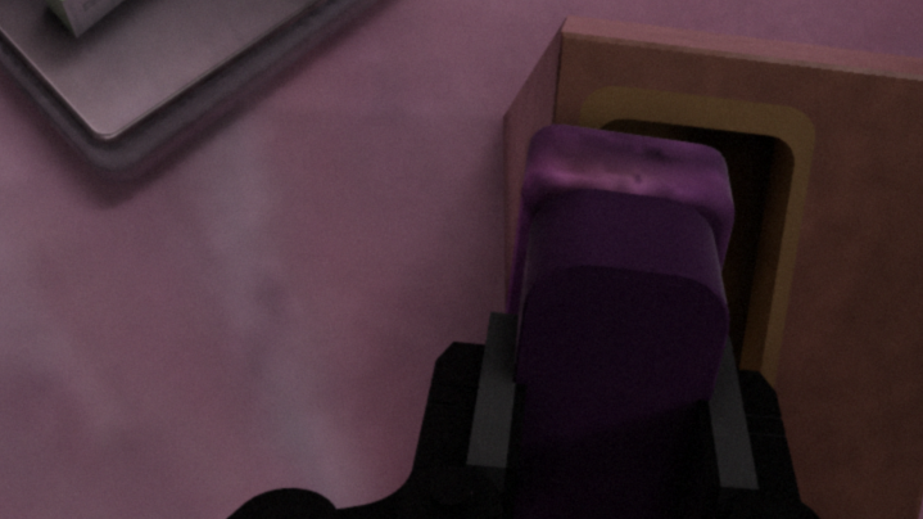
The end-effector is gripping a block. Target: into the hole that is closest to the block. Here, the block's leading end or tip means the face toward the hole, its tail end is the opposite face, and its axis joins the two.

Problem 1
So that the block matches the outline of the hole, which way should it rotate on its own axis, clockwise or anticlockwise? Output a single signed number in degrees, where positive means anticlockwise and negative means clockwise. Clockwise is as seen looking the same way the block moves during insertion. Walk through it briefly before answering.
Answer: Across its leading end, its midline runs from (511, 282) to (692, 304)
Matched to the hole, that would run from (510, 285) to (693, 301)
So it's rolled about 2° clockwise
Final answer: 2
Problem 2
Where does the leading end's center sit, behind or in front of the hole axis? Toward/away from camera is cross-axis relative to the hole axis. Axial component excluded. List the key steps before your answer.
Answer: Leading end at (602, 293), hole at (674, 304)
Gap along the axis ≈ 9.2 mm
Pushed straight in, it lands at (602, 277)
Its miss has a component of 33.4 px toward the viewer
Scale that way ≈ 5.18 px/mm
Offset = 33.4 / 5.18 = 6.4 mm
Final answer: in front
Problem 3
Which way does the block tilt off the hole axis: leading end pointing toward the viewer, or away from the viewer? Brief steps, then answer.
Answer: Leading end at (602, 293)
30 mm back along its center line: (605, 399)
If it were straight, that would be at (602, 356)
The difference has a component of 45.8 px away from the viewer
At about 6.15 px/mm, that's 45.8 / 6.15 = 7.4 mm
Its tail end leans asin(7.4 / 30) = 14° that way, so its leading end points toward the viewer
Final answer: toward
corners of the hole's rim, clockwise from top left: (596, 115), (798, 138), (743, 475), (559, 457)
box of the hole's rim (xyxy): [559, 115, 798, 475]
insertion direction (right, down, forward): [-0.03, -0.29, 0.96]
